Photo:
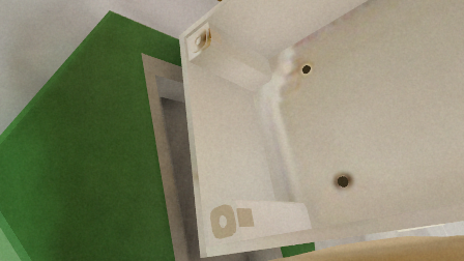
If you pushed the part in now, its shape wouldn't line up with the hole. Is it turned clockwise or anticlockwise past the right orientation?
It's turned clockwise past it.
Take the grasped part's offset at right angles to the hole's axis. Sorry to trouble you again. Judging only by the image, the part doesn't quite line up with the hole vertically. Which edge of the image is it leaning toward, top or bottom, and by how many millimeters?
Top, 8.8 mm
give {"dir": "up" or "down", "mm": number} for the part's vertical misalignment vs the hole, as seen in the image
{"dir": "up", "mm": 8.8}
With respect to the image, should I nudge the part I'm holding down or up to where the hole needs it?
down
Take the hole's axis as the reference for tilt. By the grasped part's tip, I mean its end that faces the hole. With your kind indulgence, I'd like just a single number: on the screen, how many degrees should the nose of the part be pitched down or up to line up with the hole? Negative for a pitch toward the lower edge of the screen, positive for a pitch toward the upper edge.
-3°
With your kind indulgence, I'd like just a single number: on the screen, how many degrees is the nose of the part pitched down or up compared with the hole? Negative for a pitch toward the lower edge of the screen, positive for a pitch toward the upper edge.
+3°
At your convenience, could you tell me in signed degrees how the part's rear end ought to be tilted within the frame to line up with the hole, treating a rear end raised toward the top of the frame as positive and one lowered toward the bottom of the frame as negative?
+3°
